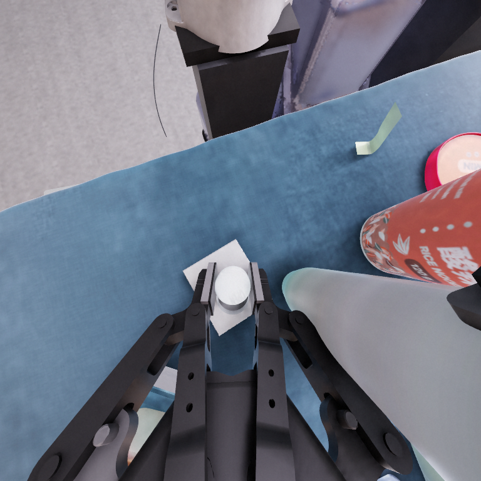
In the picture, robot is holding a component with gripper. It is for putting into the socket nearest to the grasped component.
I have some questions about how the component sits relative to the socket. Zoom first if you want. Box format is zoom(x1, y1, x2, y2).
zoom(170, 210, 300, 340)
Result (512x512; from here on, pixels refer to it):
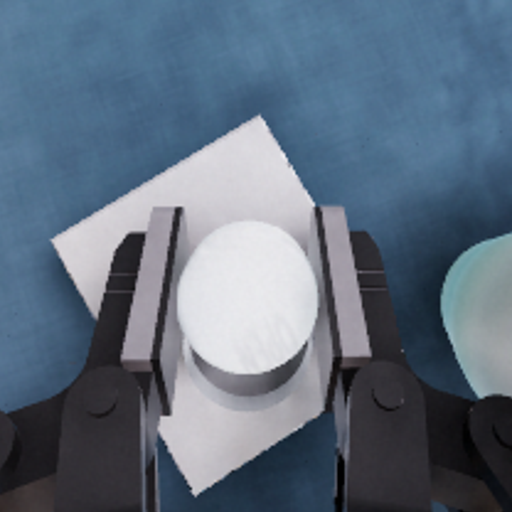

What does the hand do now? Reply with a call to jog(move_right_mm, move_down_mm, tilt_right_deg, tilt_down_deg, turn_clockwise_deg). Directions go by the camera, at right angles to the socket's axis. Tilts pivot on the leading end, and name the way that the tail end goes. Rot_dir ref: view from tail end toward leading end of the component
jog(-0.5, 17.7, -1, 0, 0)

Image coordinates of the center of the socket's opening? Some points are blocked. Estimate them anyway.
x=247, y=344

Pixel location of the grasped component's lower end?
x=248, y=285

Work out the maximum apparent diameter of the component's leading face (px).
131 px

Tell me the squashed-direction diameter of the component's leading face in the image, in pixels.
127 px

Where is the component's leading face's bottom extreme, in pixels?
x=248, y=351

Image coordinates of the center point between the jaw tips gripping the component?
x=248, y=253

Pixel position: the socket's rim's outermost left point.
x=183, y=345

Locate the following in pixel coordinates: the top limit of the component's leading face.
x=248, y=220

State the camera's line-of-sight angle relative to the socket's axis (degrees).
16°

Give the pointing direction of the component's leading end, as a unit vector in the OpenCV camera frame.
[-0.04, 0.10, 0.99]

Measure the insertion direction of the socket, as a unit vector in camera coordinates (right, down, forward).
[-0.03, 0.10, 0.99]

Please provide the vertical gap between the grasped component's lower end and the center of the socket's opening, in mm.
14.0 mm

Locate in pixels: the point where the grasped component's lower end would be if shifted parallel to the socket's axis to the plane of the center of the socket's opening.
x=249, y=275
